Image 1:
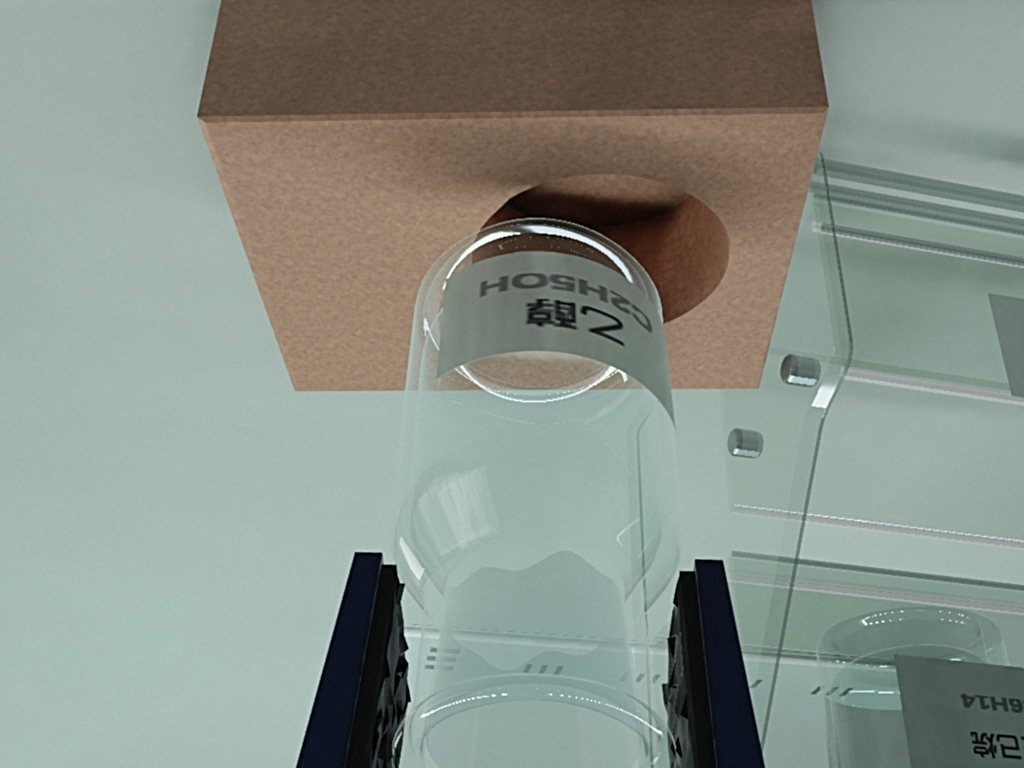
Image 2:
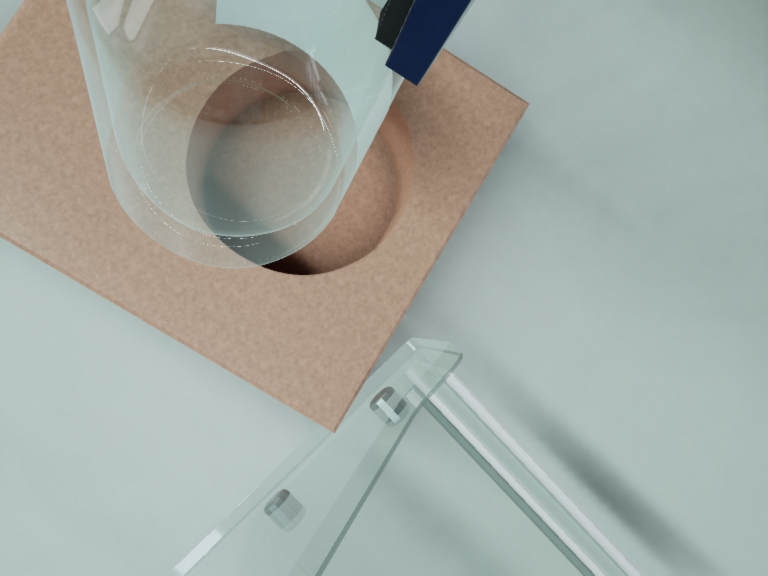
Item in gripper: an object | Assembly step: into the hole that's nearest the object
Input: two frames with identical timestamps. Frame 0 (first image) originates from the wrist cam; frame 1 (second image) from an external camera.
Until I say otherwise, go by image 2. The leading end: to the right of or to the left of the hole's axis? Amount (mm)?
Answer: 14 mm left
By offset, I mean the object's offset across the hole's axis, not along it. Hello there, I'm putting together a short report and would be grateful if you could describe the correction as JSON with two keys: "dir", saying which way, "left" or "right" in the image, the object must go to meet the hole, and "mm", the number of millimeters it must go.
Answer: {"dir": "right", "mm": 14}
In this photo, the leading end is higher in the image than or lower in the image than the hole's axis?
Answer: Lower
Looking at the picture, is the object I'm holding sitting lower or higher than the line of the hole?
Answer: lower
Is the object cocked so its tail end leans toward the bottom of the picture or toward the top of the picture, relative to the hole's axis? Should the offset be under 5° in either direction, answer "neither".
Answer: Up
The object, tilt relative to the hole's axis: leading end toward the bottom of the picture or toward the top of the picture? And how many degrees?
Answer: 12° down
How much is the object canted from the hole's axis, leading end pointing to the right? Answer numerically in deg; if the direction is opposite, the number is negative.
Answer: -8
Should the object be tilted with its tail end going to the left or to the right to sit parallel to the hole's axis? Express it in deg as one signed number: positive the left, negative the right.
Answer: 8
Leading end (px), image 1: (537, 315)
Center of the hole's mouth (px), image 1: (598, 262)
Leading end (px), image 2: (230, 161)
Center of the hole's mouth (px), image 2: (302, 162)
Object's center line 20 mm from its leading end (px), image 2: (236, 109)
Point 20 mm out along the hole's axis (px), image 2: (303, 136)
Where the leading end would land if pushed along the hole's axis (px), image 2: (233, 167)
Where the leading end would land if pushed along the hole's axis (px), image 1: (537, 290)
